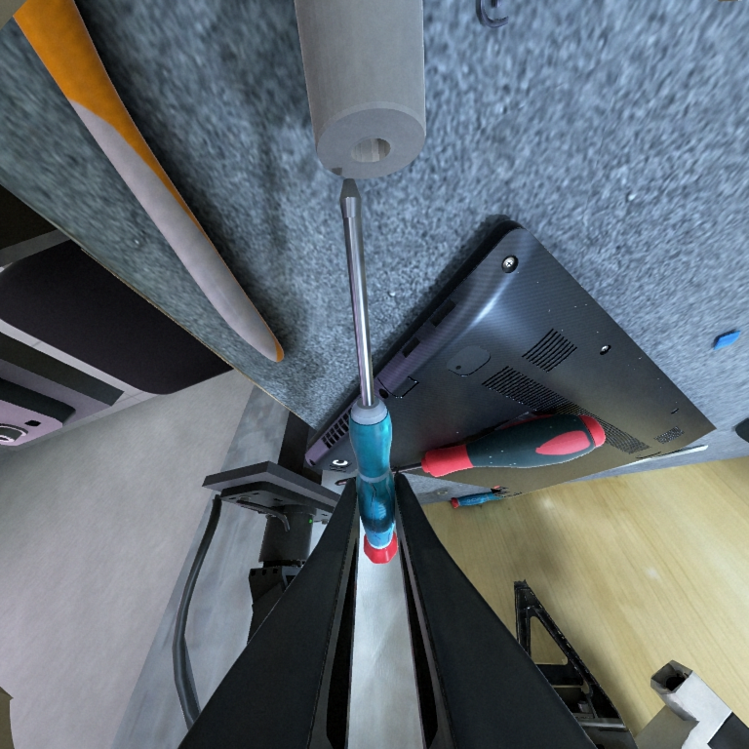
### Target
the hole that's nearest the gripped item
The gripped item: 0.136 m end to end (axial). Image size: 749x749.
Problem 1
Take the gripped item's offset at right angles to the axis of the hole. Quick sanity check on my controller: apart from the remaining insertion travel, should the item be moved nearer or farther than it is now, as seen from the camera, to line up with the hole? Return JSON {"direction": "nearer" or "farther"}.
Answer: {"direction": "nearer"}

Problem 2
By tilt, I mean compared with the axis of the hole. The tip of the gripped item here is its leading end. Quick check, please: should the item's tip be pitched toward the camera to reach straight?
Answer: No

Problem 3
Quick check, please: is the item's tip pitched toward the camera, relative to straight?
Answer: Yes

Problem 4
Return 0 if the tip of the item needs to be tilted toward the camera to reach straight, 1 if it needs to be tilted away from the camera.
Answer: 1

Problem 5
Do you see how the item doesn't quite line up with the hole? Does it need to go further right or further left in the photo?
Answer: It needs to go further right.

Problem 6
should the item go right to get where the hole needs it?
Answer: yes

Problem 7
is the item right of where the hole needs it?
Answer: no
